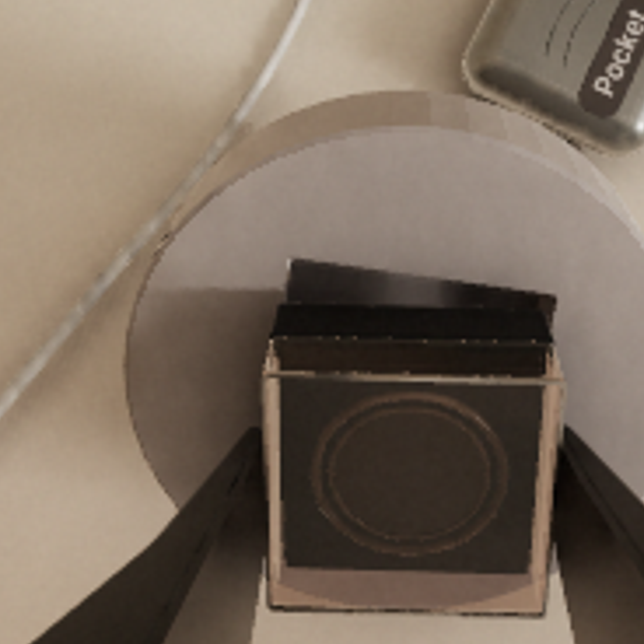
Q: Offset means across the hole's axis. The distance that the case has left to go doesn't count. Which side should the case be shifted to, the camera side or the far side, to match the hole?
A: The camera side, 2.2 mm.

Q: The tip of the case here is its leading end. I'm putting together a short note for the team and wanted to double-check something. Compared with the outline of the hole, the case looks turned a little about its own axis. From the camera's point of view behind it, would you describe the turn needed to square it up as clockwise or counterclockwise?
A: Clockwise
